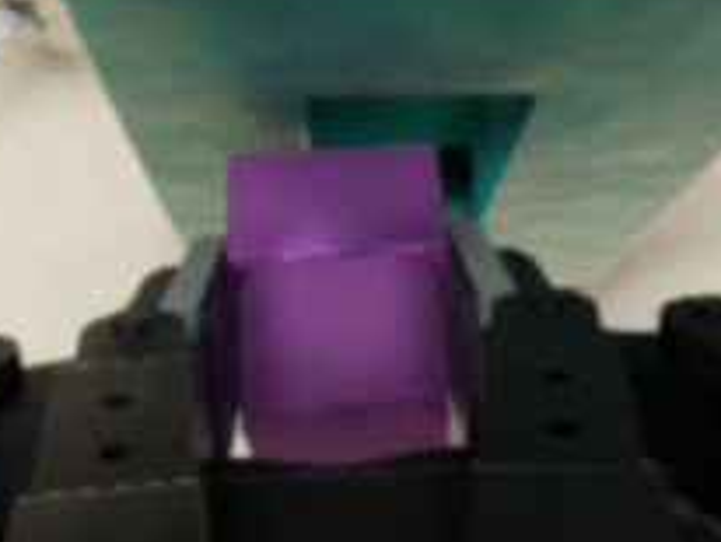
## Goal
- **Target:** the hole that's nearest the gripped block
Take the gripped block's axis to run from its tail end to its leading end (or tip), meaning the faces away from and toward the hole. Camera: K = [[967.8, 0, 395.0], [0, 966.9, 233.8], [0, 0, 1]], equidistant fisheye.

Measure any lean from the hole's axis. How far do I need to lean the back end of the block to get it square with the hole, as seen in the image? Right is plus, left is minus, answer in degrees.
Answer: -2°
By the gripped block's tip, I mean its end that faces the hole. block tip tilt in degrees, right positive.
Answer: -2
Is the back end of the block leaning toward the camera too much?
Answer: Yes
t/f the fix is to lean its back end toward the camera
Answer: false
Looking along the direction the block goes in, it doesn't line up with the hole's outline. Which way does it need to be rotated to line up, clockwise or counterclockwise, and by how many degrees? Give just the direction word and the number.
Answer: clockwise 2
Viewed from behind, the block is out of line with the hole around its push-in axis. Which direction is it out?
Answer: Counterclockwise
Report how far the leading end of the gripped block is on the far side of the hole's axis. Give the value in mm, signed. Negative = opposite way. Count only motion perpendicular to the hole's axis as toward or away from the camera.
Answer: -2.7
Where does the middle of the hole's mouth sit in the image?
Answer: [404, 176]
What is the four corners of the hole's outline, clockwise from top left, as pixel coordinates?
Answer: [300, 96], [539, 94], [476, 231], [310, 234]
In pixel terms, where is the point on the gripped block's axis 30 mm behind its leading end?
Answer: [347, 420]
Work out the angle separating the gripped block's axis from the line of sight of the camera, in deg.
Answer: 60 degrees
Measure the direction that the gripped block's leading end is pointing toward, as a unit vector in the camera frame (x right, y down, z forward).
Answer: [-0.07, -0.85, 0.52]
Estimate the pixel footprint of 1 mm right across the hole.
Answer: 5.6
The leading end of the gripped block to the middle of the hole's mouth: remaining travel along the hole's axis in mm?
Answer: 15.4 mm
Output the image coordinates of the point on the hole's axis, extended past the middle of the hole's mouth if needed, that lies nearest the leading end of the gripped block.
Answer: [408, 258]
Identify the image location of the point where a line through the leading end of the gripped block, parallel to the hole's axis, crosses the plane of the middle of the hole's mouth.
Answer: [336, 173]
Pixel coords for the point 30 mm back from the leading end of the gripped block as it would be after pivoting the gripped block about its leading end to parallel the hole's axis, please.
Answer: [344, 431]
